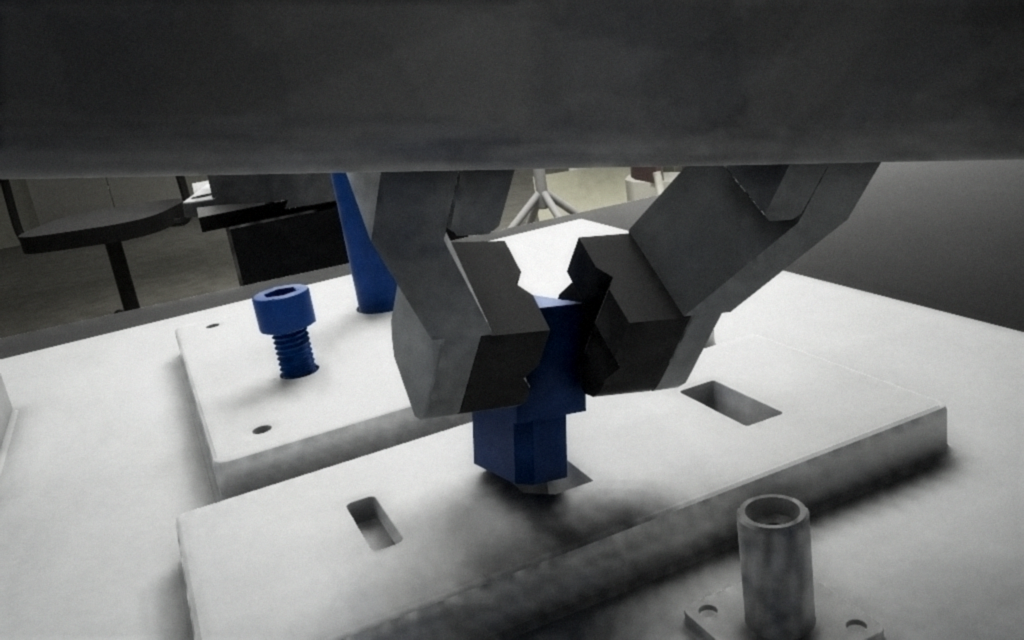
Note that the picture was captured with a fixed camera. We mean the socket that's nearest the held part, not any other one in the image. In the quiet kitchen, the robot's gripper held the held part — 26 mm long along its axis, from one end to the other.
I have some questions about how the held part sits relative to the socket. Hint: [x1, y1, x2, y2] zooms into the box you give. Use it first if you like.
[370, 340, 640, 610]
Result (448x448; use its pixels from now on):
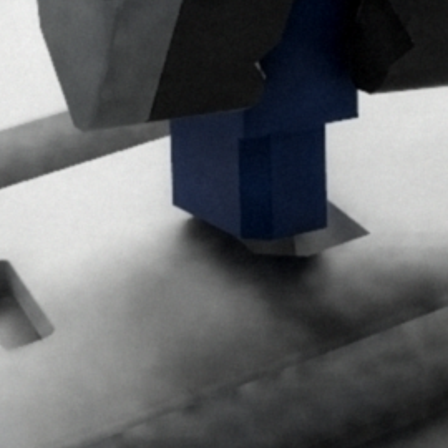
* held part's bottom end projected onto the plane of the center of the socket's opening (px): (245, 233)
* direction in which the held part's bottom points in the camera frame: [0.03, 0.99, 0.14]
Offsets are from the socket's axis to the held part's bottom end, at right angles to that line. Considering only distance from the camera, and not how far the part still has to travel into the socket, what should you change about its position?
Move it farther from the camera
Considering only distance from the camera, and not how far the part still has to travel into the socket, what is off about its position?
It is too close to the camera
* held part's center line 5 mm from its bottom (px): (240, 161)
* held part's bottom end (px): (242, 213)
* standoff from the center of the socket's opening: 2 mm
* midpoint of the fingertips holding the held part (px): (271, 58)
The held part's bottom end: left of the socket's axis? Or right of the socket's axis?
left
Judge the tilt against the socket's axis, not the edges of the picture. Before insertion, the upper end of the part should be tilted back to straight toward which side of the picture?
Left
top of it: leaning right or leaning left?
right
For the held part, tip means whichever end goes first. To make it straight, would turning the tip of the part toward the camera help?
No
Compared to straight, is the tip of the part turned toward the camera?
Yes
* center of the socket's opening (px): (277, 212)
